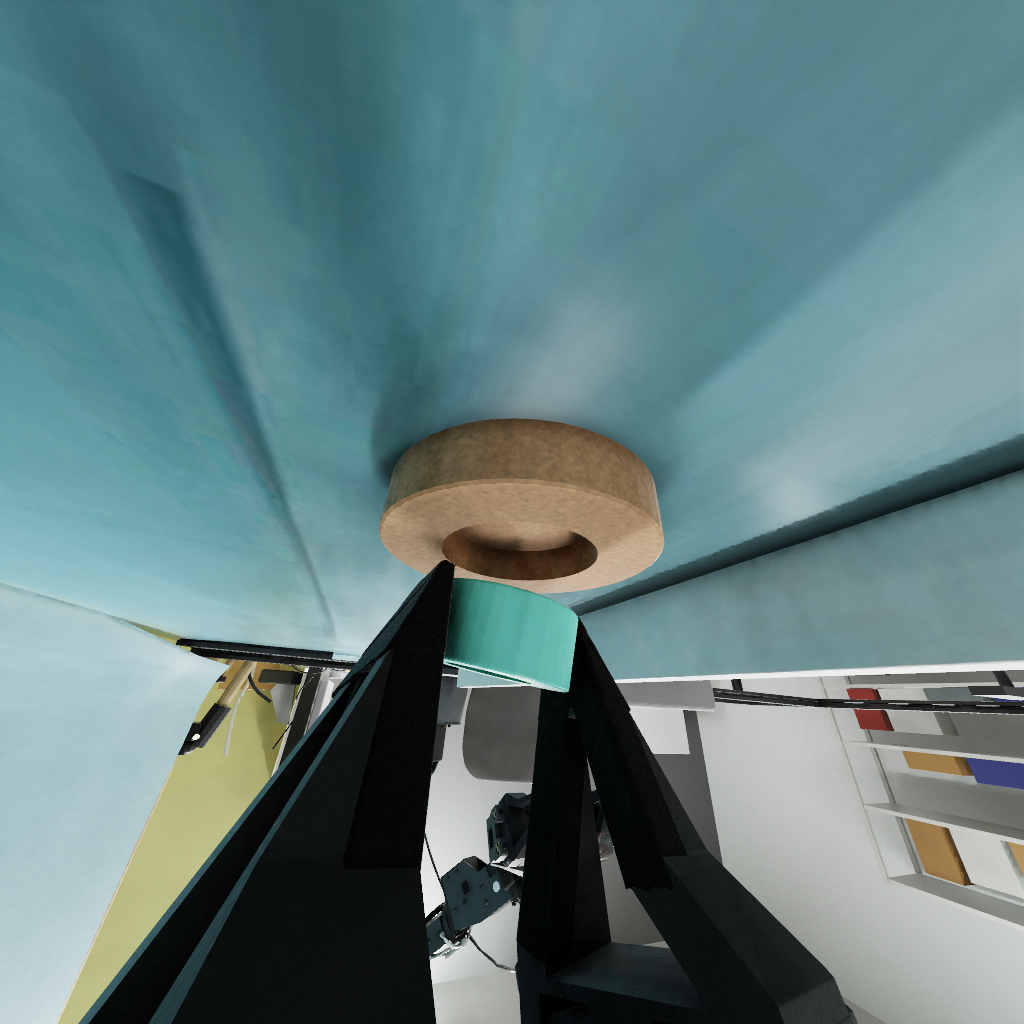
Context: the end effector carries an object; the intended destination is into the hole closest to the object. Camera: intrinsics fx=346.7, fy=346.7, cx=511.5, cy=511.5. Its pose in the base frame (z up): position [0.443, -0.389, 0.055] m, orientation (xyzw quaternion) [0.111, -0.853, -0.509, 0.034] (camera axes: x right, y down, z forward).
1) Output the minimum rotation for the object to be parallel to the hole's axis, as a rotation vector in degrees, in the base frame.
[3, -9, 0]
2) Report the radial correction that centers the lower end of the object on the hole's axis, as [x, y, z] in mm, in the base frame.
[-2.5, -4.7, 0.0]
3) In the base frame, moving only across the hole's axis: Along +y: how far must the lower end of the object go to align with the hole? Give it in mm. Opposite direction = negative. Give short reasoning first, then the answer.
Move right ≈ 3.4 mm, along [-0.98, -0.21, 0.00]
Move farther from the camera ≈ -4.1 mm, along [-0.21, 0.98, 0.00]
y: 3.4 × -0.21 + -4.1 × 0.98 = -4.7 mm
Answer: -4.7
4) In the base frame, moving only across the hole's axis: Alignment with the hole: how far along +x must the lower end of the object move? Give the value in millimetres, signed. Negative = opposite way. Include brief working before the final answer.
Move right ≈ 3.4 mm, along [-0.98, -0.21, 0.00]
Move farther from the camera ≈ -4.1 mm, along [-0.21, 0.98, 0.00]
x: 3.4 × -0.98 + -4.1 × -0.21 = -2.5 mm
Answer: -2.5
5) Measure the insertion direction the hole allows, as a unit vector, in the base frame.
[0.00, 0.00, -1.00]
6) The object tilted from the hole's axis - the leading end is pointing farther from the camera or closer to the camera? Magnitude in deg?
1° closer
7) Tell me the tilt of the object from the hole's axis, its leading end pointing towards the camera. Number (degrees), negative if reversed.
+1
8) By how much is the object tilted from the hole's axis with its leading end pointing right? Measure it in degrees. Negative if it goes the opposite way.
+10
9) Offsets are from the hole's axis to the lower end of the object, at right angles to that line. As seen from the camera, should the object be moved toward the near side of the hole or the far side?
near
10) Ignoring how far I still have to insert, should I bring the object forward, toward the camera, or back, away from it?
I should bring it forward.
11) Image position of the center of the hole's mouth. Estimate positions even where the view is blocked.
(518, 556)
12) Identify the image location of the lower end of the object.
(504, 603)
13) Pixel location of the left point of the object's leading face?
(434, 587)
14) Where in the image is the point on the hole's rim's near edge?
(522, 521)
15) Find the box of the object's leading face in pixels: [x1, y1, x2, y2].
[433, 576, 578, 624]
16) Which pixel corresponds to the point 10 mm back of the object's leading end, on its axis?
(496, 638)
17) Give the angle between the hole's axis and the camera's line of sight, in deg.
69
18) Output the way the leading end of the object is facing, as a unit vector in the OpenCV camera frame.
[0.22, -0.86, 0.45]
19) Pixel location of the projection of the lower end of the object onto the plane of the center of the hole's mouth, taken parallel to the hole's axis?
(507, 560)
